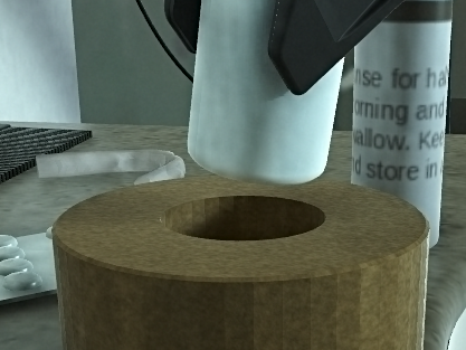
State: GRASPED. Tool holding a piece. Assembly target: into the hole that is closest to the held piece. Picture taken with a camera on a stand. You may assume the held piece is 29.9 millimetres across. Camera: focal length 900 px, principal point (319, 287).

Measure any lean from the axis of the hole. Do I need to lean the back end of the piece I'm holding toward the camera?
No.
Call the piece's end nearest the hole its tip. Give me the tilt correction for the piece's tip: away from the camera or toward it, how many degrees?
Toward the camera, 5.8°
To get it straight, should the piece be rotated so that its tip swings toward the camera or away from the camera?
Toward the camera
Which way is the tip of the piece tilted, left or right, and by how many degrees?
Left, 8.0 degrees
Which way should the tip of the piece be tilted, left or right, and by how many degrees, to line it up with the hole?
Right, 8.0 degrees
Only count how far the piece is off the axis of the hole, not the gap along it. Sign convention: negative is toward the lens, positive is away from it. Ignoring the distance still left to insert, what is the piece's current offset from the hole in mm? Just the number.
9
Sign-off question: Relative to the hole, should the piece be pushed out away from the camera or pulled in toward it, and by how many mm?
In toward the camera, 9 mm
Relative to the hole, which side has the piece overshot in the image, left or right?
Right
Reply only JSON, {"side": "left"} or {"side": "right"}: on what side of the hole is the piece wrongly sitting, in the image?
{"side": "right"}
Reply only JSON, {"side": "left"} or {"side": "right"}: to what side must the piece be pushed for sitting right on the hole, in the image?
{"side": "left"}
